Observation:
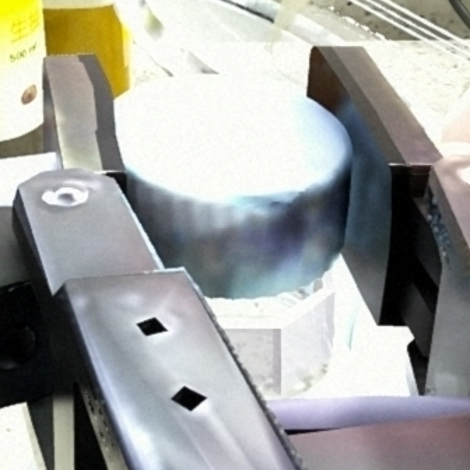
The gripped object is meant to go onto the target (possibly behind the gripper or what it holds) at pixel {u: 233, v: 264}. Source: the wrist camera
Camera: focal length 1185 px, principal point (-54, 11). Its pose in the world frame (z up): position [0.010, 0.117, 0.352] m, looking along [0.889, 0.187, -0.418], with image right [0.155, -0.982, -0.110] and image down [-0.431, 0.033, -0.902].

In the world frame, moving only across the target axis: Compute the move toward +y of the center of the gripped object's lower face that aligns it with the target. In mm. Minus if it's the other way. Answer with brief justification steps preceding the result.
Move to the right ≈ 2.2 mm, along [-0.04, -1.00, 0.00]
Move further from the camera ≈ 0.2 mm, along [1.00, -0.04, 0.00]
y: 2.2 × -1.0 + 0.2 × -0.04 = -2.2 mm
Answer: -2.2

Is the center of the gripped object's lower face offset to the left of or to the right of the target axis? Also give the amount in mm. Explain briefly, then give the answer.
Leading end at (215, 223), target at (233, 264)
Gap along the axis ≈ 6.7 mm
Pushed straight on, it lands at (216, 264)
Its miss has a component of 17.0 px to the left
Scale that way ≈ 7.64 px/mm
Offset = 17.0 / 7.64 = 2.2 mm
Answer: 2.2 mm left

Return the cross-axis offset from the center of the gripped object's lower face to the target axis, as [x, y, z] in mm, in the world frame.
[0.1, -2.2, 0.0]

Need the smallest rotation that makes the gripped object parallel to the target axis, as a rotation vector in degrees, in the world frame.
[-4, -1, 0]

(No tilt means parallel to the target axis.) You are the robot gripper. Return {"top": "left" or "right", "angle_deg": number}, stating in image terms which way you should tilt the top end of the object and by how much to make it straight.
{"top": "left", "angle_deg": 4}

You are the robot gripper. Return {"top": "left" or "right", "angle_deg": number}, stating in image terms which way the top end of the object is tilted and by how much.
{"top": "right", "angle_deg": 4}

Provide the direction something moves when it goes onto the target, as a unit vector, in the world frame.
[0.00, 0.00, -1.00]

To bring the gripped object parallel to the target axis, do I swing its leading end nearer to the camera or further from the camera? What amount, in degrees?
1° further
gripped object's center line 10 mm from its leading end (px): (219, 159)
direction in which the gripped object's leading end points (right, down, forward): [0.04, 0.91, 0.42]
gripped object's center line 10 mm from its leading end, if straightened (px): (214, 159)
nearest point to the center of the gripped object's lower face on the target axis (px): (232, 223)
